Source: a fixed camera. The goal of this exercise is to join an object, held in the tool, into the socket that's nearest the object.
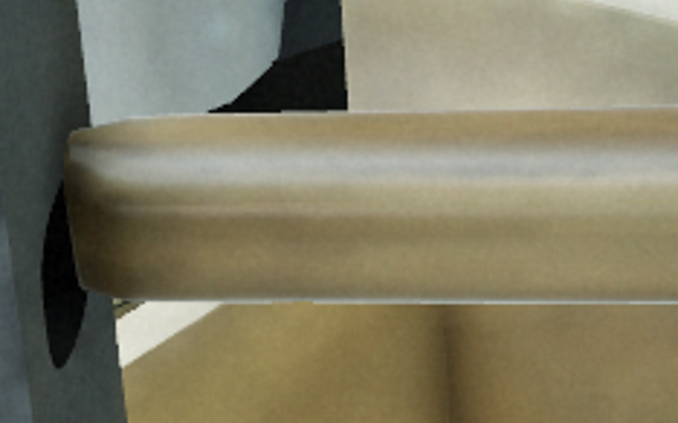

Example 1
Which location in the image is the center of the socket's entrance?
[66, 266]

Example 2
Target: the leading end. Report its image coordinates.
[77, 209]

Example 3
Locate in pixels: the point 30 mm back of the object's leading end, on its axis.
[455, 208]

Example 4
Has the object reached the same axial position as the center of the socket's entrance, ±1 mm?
yes

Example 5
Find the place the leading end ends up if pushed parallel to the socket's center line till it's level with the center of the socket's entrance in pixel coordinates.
[74, 209]

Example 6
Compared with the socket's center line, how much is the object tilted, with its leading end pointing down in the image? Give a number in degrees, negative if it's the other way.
1

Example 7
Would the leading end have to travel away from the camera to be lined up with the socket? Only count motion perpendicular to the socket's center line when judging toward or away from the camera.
no

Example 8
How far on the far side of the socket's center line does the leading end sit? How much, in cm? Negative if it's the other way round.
0.3
